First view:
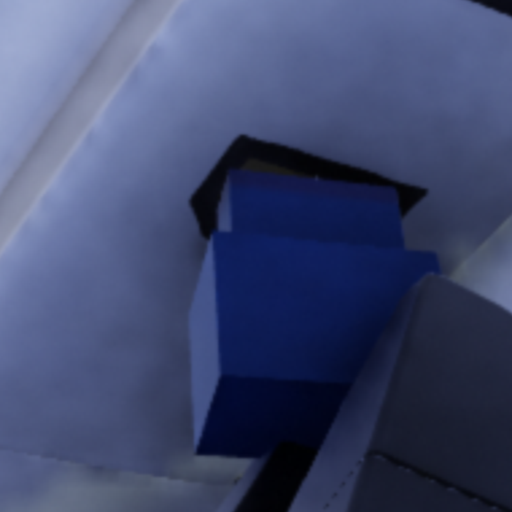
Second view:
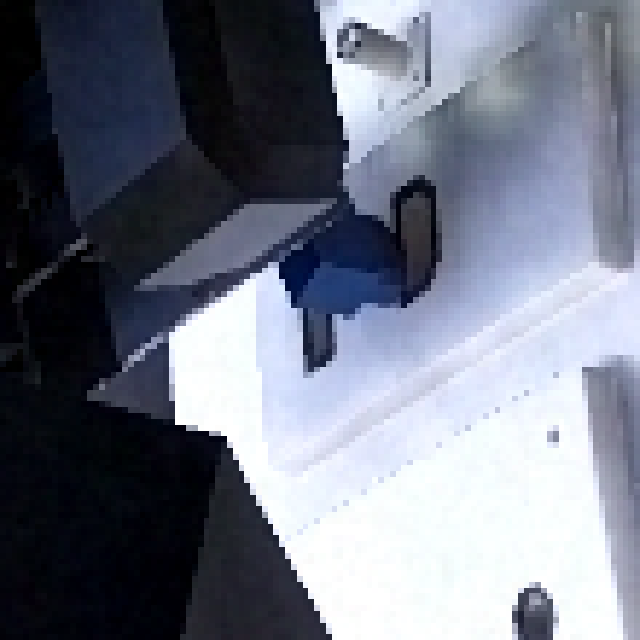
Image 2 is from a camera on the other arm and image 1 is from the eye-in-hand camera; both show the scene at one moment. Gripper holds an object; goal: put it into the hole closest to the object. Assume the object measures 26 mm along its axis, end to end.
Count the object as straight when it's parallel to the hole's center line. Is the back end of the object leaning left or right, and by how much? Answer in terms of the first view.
Left, 6°
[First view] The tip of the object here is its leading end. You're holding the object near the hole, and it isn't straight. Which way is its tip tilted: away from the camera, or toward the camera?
away
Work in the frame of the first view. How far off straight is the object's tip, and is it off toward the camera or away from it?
4°, away from the camera
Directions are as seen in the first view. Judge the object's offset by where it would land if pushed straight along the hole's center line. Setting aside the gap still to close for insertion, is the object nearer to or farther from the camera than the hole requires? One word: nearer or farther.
nearer
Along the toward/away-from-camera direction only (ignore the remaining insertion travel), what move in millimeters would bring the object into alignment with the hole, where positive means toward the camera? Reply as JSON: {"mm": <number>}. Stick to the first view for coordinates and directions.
{"mm": -6.1}
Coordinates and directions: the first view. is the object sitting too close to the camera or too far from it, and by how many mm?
too close to the camera, 6.1 mm
